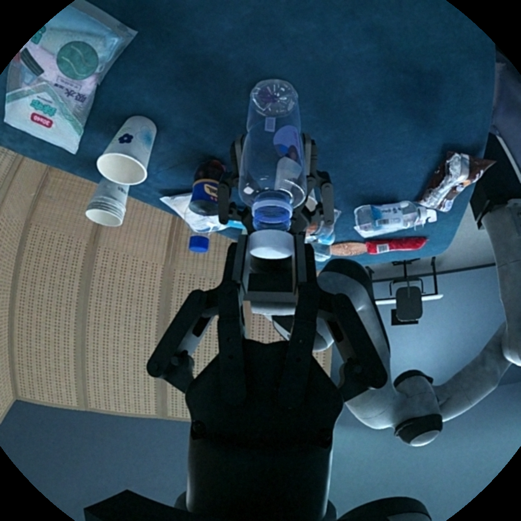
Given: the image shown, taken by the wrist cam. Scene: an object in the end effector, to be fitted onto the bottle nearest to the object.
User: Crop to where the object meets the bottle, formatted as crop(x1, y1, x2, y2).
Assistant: crop(220, 180, 320, 280)
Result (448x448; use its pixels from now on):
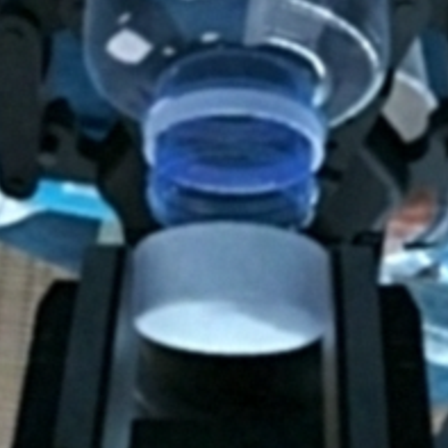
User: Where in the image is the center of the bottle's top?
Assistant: (231, 213)
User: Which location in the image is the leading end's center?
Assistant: (231, 258)
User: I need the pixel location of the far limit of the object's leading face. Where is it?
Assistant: (230, 289)
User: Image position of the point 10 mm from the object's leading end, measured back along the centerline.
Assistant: (229, 318)
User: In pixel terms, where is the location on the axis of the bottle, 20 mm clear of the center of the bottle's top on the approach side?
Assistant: (228, 325)
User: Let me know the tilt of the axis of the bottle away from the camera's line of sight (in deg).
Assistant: 66
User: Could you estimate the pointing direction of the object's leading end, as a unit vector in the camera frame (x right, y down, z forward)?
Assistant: [0.05, -0.97, 0.24]
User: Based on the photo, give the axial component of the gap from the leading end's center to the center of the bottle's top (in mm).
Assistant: 10.6
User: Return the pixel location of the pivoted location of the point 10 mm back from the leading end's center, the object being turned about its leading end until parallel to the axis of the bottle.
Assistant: (229, 317)
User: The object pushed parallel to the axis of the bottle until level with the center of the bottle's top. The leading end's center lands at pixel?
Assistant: (233, 198)
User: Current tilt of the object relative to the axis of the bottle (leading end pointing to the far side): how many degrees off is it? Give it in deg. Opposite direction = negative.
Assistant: -1
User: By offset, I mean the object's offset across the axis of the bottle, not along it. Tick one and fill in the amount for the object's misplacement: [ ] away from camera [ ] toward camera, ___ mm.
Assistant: Toward camera, 6.1 mm
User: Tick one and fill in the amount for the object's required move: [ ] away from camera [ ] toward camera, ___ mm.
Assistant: Away from camera, 6.1 mm
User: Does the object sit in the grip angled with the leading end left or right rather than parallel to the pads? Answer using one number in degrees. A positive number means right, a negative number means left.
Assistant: 0
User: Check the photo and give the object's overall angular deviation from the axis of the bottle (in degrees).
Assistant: 1
